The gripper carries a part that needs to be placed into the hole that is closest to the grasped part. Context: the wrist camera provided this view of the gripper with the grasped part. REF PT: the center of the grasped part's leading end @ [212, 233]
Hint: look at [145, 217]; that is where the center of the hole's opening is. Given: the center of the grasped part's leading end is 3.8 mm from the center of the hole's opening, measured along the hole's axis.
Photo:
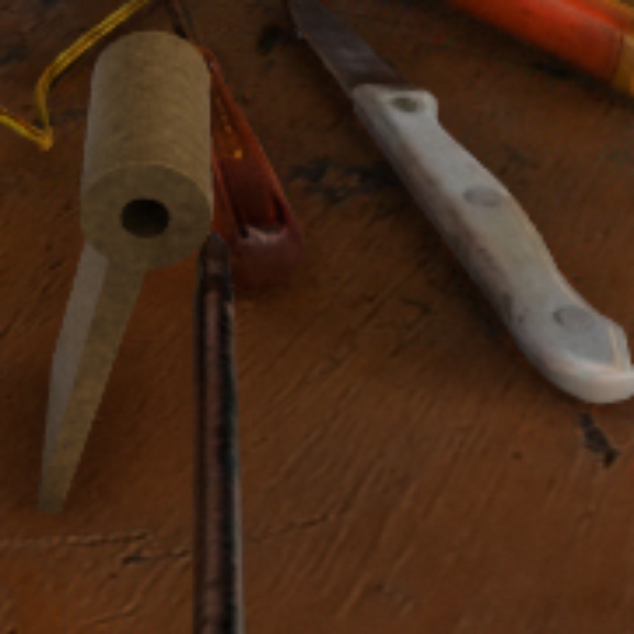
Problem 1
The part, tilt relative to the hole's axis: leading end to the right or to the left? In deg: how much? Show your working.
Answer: Leading end at [212, 233]
50 mm back along its center line: [217, 468]
If it were straight, that would be at [217, 489]
The difference has a component of 0.2 px to the left
At about 8.86 px/mm, that's 0.2 / 8.86 = 0.0 mm
Its back end leans asin(0.0 / 50) = 0° that way
Answer: 0 degrees
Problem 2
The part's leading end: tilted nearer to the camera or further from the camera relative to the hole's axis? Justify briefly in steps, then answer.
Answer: Leading end at [212, 233]
50 mm back along its center line: [217, 468]
If it were straight, that would be at [217, 489]
The difference has a component of 20.7 px nearer to the camera
At about 6.15 px/mm, that's 20.7 / 6.15 = 3.4 mm
Its back end leans asin(3.4 / 50) = 4° that way, so its leading end points further from the camera
Answer: further
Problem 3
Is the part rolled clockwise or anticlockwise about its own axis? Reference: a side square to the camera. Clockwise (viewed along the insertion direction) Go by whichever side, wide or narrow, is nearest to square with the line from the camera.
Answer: clockwise
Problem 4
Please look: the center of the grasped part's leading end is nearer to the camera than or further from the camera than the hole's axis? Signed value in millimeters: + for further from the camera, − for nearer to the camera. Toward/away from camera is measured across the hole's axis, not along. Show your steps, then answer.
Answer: Leading end at [212, 233], hole at [145, 217]
Gap along the axis ≈ 3.8 mm
Pushed straight in, it lands at [211, 217]
Its miss has a component of 0.9 px nearer to the camera
Scale that way ≈ 5.69 px/mm
Offset = 0.9 / 5.69 = 0.2 mm
Answer: -0.2
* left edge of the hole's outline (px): [120, 217]
